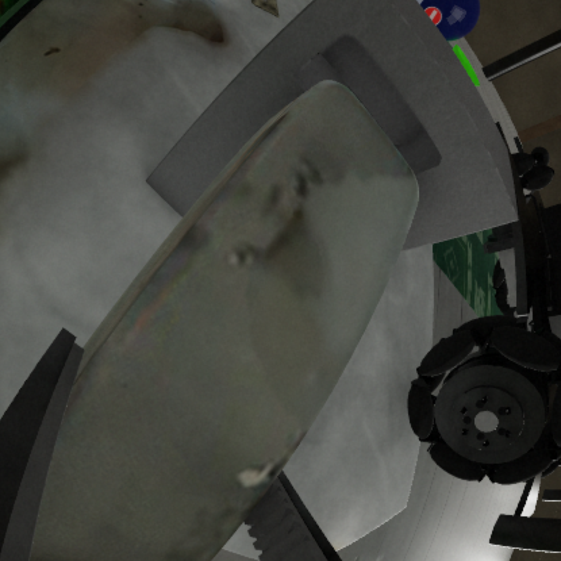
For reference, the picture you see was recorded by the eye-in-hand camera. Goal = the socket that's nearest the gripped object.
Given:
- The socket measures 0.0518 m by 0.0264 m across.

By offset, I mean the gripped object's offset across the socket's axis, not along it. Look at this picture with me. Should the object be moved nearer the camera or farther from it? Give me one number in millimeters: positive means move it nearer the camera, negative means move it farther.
+8.6 mm

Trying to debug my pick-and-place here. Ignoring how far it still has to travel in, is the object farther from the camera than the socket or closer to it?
Farther

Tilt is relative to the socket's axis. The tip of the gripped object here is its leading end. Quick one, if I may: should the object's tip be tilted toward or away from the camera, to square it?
Away

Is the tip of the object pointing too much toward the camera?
Yes

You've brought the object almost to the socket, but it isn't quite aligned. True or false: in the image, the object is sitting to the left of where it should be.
True

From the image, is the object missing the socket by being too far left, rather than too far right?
Yes

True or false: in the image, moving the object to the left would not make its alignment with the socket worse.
False

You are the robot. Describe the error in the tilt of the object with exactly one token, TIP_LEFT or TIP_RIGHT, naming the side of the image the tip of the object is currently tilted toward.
TIP_RIGHT

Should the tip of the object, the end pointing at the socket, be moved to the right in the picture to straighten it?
No

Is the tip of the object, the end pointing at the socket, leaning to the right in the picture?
Yes
